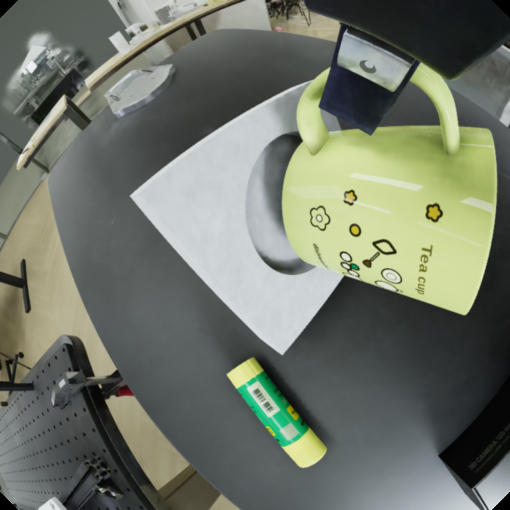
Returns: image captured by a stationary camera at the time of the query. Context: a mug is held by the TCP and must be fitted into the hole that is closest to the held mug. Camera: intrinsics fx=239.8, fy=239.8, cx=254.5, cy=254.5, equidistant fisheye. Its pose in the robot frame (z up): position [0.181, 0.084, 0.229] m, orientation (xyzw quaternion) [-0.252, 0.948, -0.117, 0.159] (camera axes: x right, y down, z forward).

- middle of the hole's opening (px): (306, 204)
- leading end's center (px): (326, 199)
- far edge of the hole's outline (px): (345, 207)
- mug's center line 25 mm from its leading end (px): (362, 203)
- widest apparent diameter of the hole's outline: 143 px
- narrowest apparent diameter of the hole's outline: 100 px
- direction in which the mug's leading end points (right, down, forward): [-0.64, -0.22, 0.74]
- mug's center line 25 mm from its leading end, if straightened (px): (360, 203)
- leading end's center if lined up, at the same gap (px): (310, 204)
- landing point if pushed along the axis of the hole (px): (322, 199)
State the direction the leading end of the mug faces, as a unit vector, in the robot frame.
[0.89, 0.04, -0.46]
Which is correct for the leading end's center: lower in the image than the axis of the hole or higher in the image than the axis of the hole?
higher
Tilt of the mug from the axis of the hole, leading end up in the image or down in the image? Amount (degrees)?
0.2° up
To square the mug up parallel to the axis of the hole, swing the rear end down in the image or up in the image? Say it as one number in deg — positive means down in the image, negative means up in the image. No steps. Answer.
-0.2
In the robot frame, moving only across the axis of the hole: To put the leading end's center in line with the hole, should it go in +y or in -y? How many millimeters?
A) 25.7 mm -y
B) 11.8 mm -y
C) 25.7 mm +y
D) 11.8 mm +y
D
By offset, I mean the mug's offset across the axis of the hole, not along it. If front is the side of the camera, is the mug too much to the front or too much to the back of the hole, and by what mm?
Too much to the back, 14.8 mm.
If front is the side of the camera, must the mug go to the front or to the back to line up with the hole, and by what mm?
To the front, 14.8 mm.
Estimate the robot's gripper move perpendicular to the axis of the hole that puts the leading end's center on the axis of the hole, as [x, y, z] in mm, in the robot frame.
[5.0, 11.8, 8.4]
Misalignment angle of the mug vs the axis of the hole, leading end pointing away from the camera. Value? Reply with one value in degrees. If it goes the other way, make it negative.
-3.9
